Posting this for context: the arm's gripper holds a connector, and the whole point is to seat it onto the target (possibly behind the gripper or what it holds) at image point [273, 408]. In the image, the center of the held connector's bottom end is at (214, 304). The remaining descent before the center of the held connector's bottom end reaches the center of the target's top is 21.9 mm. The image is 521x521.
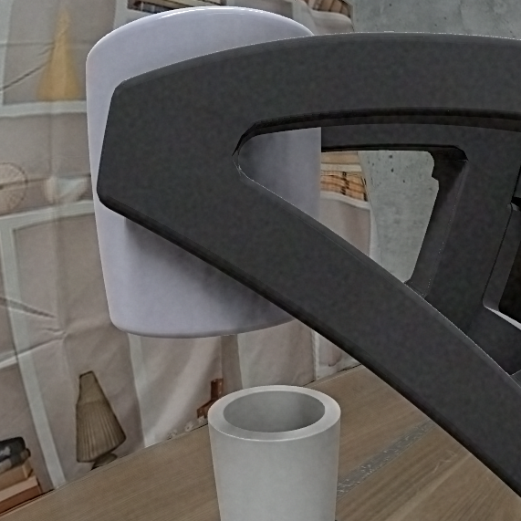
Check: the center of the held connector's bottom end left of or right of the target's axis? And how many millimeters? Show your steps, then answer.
Bottom at (214, 304), target at (273, 408)
Gap along the axis ≈ 21.9 mm
Pushed straight on, it lands at (224, 425)
Its miss has a component of 50.4 px left
Scale that way ≈ 5.34 px/mm
Offset = 50.4 / 5.34 = 9.4 mm
=> 9.4 mm left
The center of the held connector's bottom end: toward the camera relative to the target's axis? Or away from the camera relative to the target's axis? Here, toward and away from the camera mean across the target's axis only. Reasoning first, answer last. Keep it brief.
Bottom at (214, 304), target at (273, 408)
Gap along the axis ≈ 21.9 mm
Pushed straight on, it lands at (224, 425)
Its miss has a component of 13.8 px toward the camera
Scale that way ≈ 2.27 px/mm
Offset = 13.8 / 2.27 = 6.1 mm
=> Toward
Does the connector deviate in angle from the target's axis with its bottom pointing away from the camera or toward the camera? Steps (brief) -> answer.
Bottom at (214, 304)
30 mm back along its center line: (204, 118)
If it were straight, that would be at (206, 123)
The difference has a component of 5.7 px toward the camera
At about 1.78 px/mm, that's 5.7 / 1.78 = 3.2 mm
Its top leans asin(3.2 / 30) = 6° that way, so its bottom points away from the camera
=> Away
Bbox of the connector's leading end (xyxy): [111, 281, 318, 341]
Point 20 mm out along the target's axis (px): (270, 305)
